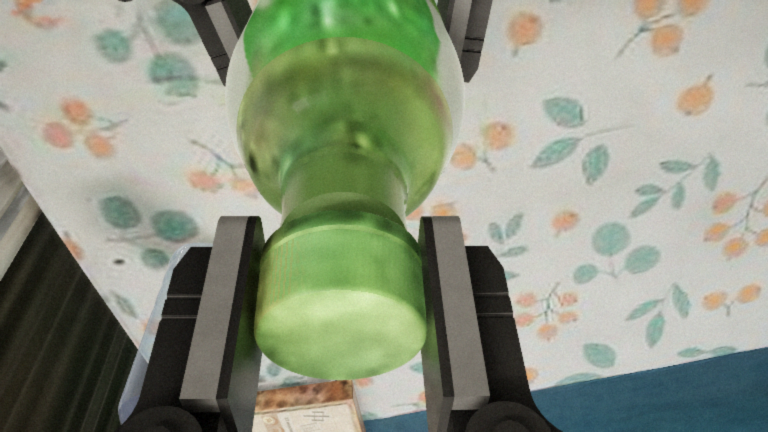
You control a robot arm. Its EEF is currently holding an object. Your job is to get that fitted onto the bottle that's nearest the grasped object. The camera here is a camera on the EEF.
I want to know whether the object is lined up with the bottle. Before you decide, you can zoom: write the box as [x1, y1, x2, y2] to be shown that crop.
[190, 130, 470, 410]
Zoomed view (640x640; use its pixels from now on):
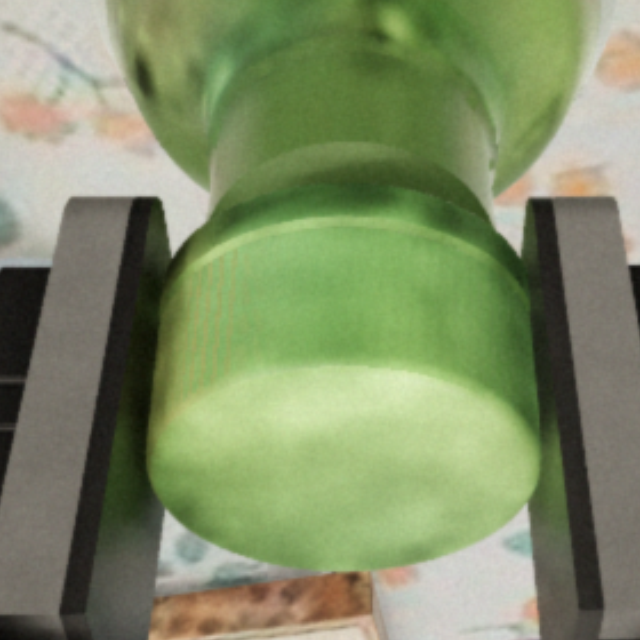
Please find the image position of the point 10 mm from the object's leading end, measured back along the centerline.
(346, 406)
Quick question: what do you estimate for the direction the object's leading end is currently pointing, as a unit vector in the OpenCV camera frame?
[-0.03, -0.74, 0.67]
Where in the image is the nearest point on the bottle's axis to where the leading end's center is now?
(349, 302)
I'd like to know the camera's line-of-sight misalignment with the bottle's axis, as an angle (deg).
40
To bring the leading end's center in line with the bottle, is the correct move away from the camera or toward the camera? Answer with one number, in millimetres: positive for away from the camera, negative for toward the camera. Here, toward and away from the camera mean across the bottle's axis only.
-0.3
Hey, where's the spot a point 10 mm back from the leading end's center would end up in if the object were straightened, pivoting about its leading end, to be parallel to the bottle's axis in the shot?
(345, 391)
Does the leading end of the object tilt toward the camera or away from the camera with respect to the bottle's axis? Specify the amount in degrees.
11° toward
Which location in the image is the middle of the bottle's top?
(350, 263)
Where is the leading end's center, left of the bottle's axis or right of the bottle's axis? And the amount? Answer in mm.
0.1 mm left
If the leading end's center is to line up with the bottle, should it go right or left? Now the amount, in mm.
0.1 mm right
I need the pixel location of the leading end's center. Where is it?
(348, 305)
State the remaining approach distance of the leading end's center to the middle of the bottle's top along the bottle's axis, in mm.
5.1 mm
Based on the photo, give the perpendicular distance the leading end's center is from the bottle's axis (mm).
0.3
